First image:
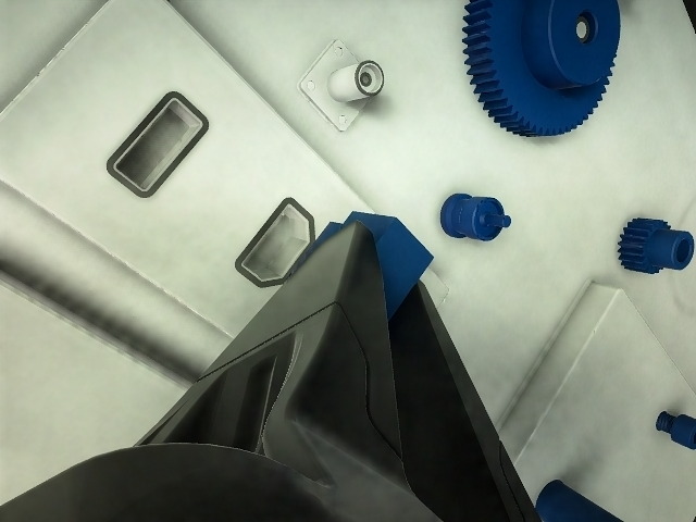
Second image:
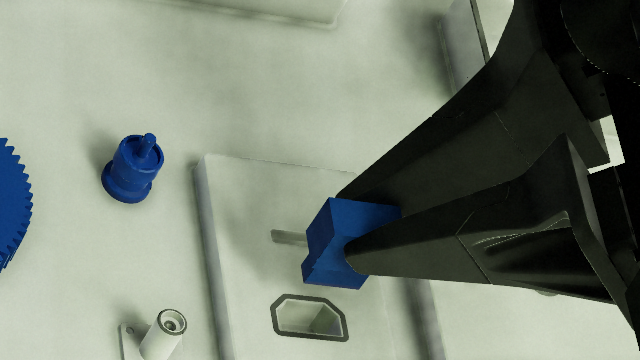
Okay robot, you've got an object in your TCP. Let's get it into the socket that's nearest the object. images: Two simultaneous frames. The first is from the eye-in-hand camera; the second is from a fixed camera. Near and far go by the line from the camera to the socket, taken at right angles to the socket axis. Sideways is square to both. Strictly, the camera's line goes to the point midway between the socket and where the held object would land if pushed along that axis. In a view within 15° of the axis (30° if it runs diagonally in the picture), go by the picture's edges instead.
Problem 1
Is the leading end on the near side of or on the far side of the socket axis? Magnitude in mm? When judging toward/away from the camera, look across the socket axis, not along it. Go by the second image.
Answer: far side, 1.3 mm
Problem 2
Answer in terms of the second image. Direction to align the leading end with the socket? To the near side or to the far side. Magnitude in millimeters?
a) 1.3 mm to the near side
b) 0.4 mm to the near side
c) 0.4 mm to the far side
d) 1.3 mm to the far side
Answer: a
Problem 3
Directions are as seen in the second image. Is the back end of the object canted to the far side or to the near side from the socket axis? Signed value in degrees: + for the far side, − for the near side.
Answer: -1
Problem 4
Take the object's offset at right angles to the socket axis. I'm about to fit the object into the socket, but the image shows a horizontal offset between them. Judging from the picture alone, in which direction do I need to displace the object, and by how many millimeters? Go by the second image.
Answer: Right, 2.1 mm.
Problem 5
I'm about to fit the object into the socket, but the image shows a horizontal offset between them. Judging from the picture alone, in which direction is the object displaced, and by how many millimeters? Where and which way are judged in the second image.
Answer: Left, 2.1 mm.
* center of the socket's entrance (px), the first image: (281, 246)
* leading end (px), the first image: (320, 260)
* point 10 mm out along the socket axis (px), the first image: (297, 252)
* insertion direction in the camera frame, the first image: [-0.49, -0.16, 0.86]
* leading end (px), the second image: (329, 274)
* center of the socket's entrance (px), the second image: (308, 317)
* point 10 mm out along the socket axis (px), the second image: (322, 297)
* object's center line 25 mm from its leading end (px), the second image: (366, 222)
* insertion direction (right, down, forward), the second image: [-0.39, 0.59, 0.71]
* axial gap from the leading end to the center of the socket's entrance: 17.7 mm
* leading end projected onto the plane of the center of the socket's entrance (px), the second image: (304, 310)
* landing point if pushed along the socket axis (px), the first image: (289, 249)
